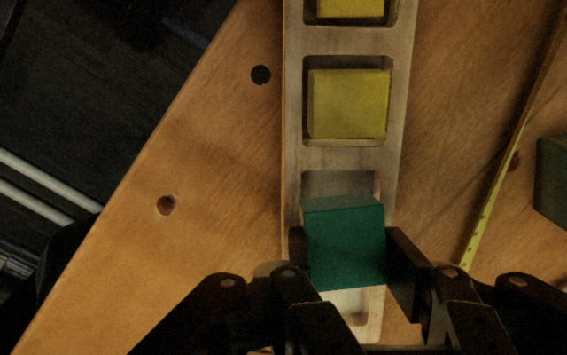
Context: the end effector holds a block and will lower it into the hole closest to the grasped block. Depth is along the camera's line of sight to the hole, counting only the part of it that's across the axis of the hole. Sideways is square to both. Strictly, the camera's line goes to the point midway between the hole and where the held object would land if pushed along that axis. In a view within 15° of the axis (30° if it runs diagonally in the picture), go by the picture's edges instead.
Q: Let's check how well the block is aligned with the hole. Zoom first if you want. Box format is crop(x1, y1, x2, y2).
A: crop(230, 140, 410, 320)
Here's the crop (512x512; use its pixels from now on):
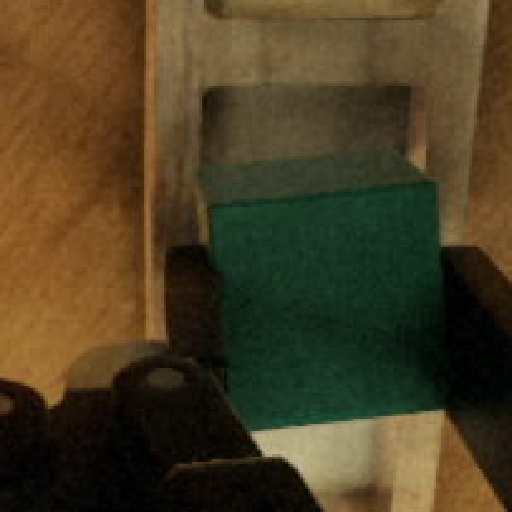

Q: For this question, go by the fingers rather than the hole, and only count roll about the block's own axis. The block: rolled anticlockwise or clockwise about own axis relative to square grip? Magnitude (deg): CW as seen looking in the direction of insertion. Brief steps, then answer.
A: Across its leading end, its midline runs from (203,270) to (401,247)
Square in the fingers, that would run from (202,259) to (401,259)
So it's rolled about 7° anticlockwise
So: Anticlockwise, 7°

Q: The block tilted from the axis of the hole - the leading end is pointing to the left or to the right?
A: Left

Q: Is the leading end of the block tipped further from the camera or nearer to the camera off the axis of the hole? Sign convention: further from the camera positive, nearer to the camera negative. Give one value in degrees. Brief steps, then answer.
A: If it were straight, the block would be seen about 30° from end-on
It's seen about 20° from end-on
Its rear end leans 30 - 20 = 10° nearer to the camera, so its leading end points further from the camera
So: 10

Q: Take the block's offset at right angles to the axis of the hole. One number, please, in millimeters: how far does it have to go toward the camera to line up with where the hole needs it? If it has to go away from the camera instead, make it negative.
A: +4.4 mm

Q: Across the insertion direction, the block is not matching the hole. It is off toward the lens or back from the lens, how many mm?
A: Back from the lens, 4.4 mm.

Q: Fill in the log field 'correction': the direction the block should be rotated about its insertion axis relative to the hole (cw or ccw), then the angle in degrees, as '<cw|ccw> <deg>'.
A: cw 6

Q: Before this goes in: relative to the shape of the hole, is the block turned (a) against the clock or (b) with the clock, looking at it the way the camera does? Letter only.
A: a

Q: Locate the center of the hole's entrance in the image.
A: (311,195)

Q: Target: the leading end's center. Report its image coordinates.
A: (302,259)

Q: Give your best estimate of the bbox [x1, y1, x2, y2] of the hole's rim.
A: [194, 84, 435, 300]

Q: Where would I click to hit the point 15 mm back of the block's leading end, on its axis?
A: (320,290)

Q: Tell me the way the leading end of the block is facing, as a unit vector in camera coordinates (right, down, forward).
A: [-0.04, -0.17, 0.98]

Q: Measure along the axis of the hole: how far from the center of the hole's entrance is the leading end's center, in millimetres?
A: 11.2 mm

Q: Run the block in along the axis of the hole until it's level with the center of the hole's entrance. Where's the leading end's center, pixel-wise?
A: (291,227)

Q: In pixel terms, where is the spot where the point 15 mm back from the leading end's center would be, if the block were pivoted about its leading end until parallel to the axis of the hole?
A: (319,308)

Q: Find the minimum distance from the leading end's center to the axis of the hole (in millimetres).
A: 6.6 mm
